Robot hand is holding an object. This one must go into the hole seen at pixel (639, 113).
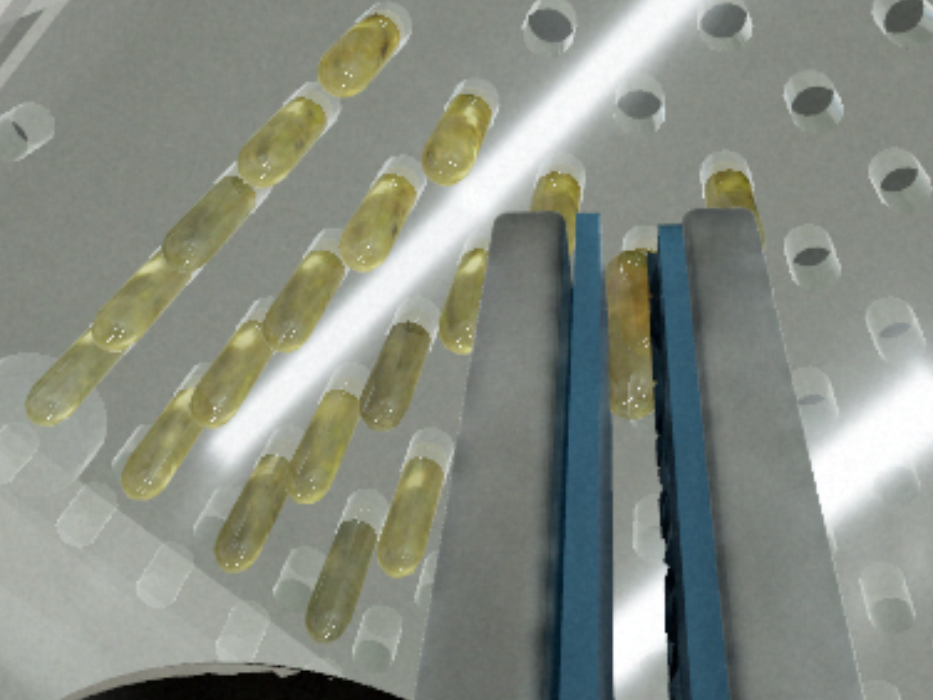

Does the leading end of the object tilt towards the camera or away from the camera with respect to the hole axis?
Towards
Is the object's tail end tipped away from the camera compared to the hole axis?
Yes
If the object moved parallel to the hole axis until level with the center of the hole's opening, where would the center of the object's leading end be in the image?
[634, 176]
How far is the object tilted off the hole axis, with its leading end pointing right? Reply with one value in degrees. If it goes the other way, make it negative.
-1
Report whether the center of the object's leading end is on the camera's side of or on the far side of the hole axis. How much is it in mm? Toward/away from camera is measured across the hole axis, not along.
8.6 mm to the far side
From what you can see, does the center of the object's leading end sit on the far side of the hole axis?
Yes
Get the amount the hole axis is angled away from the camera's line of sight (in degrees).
24
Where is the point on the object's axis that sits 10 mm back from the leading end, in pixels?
[631, 328]
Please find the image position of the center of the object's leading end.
[632, 262]
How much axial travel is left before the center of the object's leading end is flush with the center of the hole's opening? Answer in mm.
18.8 mm
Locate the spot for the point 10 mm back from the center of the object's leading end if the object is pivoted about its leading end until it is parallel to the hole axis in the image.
[630, 323]
